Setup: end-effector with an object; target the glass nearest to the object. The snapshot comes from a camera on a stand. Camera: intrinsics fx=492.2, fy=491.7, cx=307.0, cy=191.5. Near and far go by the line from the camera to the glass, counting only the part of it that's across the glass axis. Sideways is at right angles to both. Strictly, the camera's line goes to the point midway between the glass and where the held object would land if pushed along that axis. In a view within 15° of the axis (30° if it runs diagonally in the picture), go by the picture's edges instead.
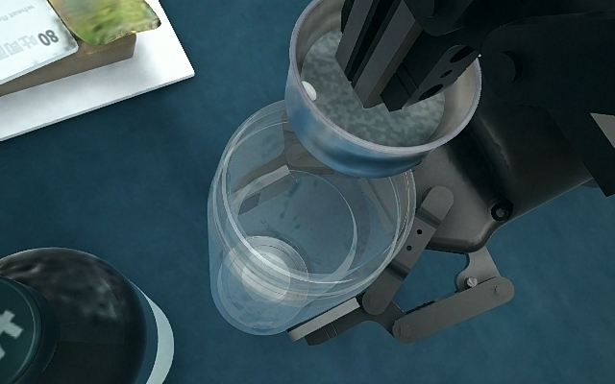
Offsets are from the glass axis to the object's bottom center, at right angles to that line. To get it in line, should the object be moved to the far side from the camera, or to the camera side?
To the camera side, 24.0 mm.

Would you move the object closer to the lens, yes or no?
Yes
